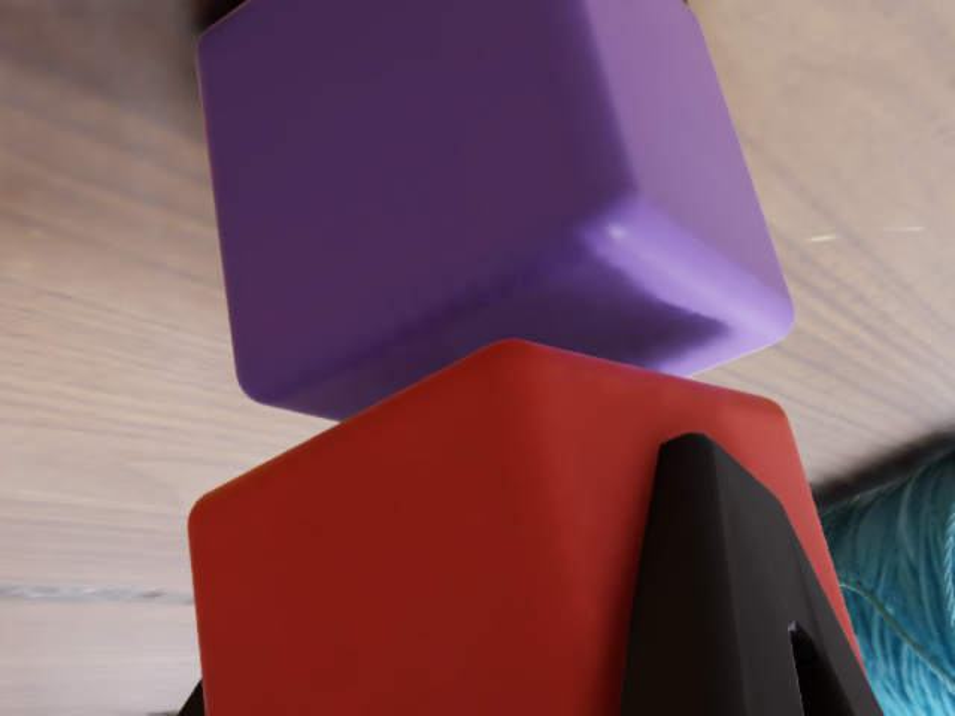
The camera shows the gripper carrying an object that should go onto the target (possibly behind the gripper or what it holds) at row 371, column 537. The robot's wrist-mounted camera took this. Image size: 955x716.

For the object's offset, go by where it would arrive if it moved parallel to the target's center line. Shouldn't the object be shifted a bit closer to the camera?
No

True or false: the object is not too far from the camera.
True

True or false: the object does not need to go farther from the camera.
False

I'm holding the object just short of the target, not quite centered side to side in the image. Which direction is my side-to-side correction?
Rightward.
